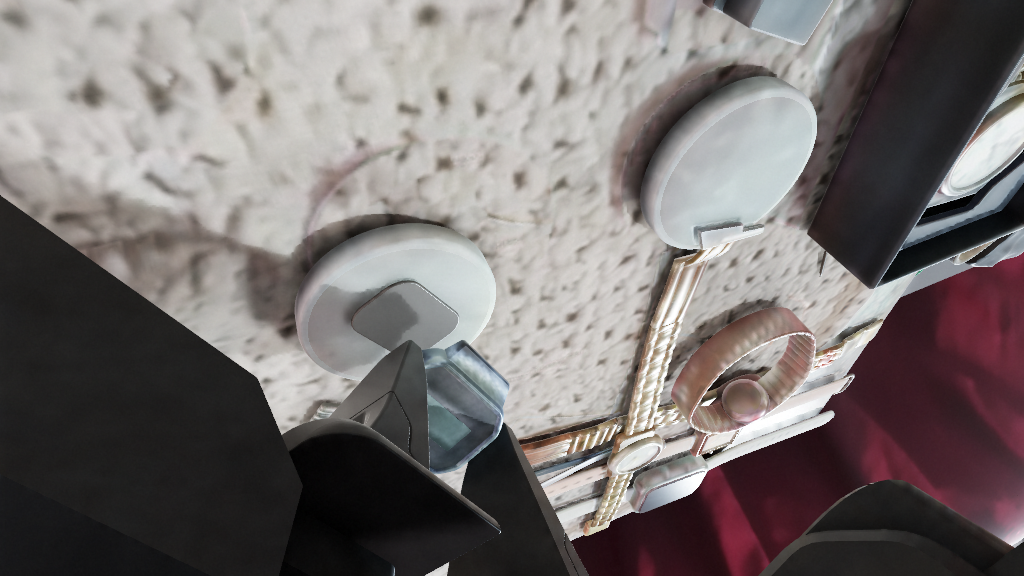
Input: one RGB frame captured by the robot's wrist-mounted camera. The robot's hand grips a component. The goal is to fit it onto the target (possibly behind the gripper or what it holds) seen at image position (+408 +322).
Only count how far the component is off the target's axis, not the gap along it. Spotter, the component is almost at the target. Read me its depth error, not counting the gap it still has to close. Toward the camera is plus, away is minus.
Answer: -11.9 mm
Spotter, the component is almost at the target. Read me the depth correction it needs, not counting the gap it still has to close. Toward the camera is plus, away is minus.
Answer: +11.9 mm
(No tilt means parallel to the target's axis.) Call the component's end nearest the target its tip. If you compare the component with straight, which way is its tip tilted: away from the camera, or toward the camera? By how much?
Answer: Away from the camera, 22 degrees
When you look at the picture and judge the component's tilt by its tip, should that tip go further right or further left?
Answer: The tip should go further left.
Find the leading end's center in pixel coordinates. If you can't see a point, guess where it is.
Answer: (434, 404)
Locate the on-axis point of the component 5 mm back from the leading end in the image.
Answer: (437, 415)
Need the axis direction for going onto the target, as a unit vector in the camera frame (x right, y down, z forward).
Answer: [-0.36, -0.68, 0.64]
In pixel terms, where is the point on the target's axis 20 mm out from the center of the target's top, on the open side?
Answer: (427, 377)
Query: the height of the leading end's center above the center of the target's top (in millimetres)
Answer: 20.9 mm
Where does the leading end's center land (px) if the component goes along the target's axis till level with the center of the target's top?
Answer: (415, 348)
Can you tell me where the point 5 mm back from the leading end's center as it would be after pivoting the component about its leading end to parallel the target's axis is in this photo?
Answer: (439, 419)
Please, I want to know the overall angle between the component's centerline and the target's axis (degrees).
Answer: 22°
